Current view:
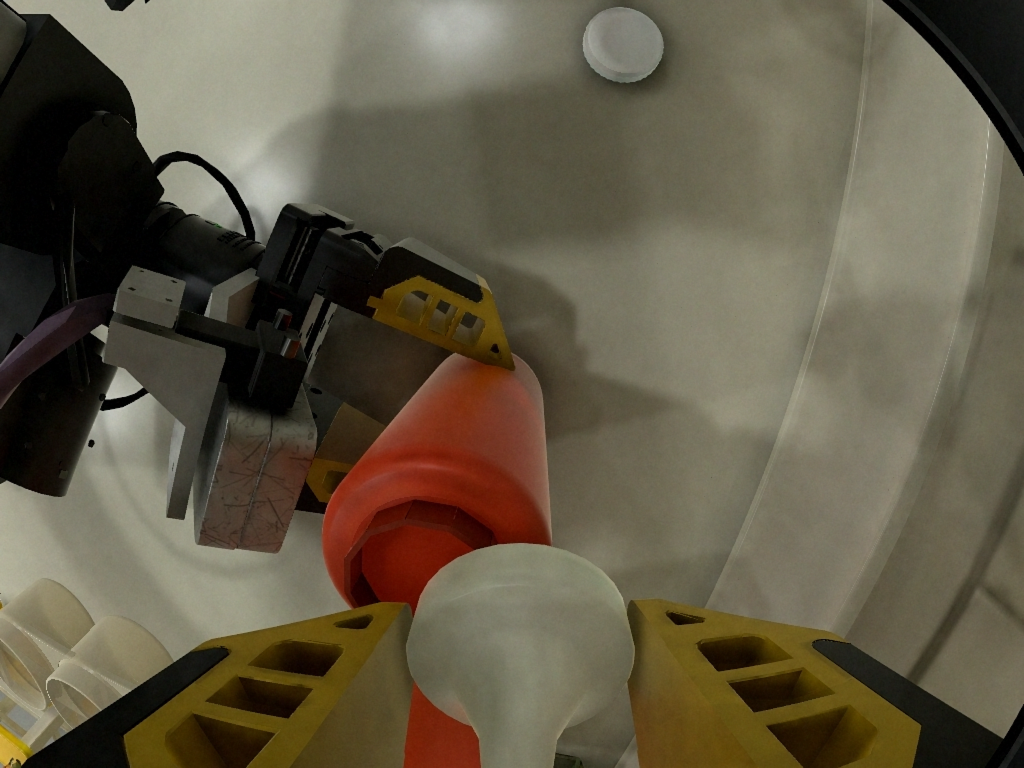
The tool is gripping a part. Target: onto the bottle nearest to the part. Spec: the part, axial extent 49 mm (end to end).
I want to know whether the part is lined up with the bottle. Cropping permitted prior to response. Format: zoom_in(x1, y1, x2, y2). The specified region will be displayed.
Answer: zoom_in(230, 168, 830, 768)
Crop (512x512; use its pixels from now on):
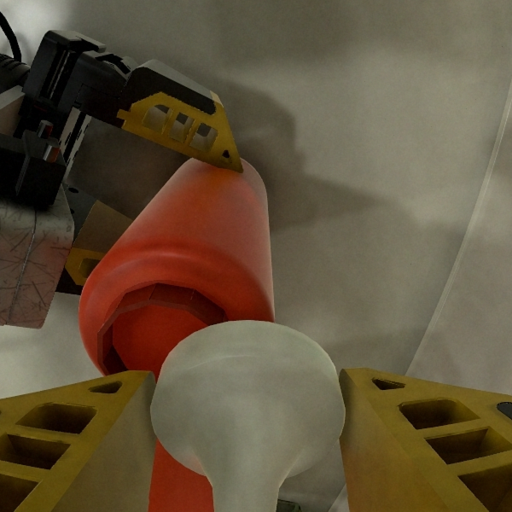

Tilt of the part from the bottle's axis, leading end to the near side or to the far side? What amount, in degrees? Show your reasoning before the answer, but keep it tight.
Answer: If it were straight, the part would be seen about 40° from end-on
It's seen about 41° from end-on
Its tail end leans 41 - 40 = 1° to the far side, so its leading end points to the near side
So: near side, 1 deg

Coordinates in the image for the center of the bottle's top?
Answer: [164, 362]

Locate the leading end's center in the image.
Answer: [248, 391]

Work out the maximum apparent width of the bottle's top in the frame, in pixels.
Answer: 142 px

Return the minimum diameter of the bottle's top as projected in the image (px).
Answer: 109 px

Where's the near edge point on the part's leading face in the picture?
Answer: [265, 317]

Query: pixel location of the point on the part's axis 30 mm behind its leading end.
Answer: [245, 497]

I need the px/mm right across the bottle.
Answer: 4.2

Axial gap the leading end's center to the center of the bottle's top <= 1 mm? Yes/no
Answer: no

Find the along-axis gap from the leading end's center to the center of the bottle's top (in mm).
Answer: 7.4 mm

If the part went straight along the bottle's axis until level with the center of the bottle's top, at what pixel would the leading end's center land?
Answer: [249, 371]
